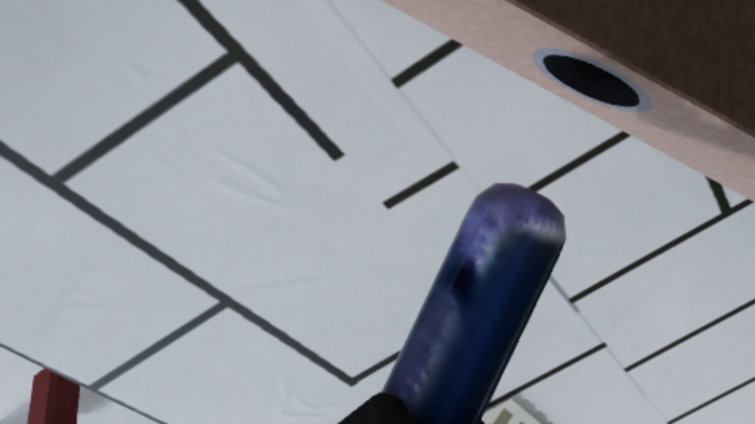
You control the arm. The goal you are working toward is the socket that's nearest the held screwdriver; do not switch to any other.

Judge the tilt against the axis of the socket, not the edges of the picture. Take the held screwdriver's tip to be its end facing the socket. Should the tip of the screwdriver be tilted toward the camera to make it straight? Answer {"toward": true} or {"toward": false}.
{"toward": false}
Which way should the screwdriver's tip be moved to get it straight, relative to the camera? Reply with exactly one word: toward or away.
away
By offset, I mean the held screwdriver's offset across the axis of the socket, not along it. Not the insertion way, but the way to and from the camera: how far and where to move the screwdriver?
6 mm farther from the camera
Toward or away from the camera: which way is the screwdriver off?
Toward the camera
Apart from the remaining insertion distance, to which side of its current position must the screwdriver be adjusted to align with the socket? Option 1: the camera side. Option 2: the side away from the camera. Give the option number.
2
